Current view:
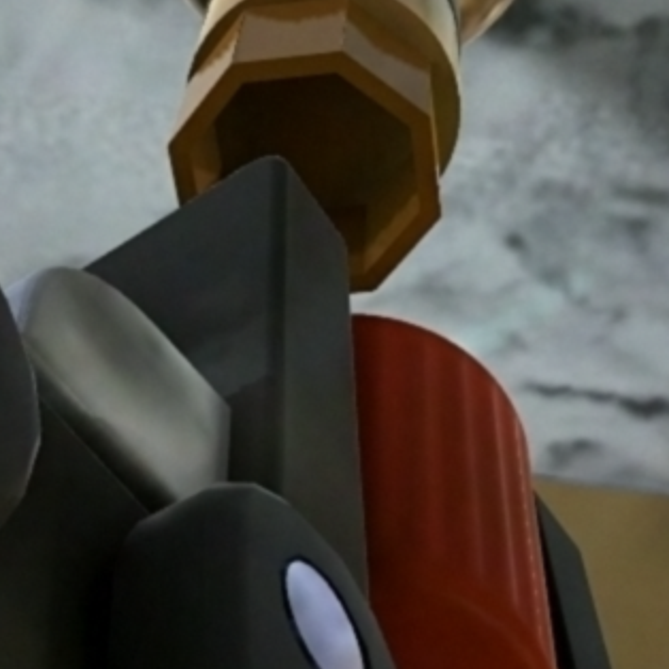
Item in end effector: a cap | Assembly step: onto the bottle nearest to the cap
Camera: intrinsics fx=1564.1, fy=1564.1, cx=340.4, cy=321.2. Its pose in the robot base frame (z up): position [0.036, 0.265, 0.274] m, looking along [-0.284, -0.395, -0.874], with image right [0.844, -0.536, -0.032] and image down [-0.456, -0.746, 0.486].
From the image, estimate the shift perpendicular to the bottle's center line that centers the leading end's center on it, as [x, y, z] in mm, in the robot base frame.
[3.2, 10.5, 0.0]
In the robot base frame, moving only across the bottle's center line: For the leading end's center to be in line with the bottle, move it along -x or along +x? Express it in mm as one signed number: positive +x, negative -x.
3
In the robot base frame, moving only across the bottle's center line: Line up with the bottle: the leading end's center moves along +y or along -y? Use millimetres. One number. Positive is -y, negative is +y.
-11
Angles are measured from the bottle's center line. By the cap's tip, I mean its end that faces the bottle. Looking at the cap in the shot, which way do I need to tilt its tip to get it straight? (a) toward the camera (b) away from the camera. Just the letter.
a
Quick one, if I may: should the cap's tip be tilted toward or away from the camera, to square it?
Toward
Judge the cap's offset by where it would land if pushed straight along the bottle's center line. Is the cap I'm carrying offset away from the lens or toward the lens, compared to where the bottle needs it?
It's offset away from the lens.
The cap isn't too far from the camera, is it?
Yes, it is.
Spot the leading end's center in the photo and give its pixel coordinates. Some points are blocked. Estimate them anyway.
(339, 487)
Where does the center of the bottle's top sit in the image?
(305, 183)
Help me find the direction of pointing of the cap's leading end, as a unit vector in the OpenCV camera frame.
[-0.05, -0.46, 0.89]
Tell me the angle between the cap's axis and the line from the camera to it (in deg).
33.7°
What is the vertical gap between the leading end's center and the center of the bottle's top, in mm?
20 mm
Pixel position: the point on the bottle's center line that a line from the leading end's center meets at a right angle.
(287, 330)
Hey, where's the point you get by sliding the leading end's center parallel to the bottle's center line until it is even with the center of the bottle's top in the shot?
(349, 322)
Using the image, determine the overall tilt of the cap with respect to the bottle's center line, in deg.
4.7°
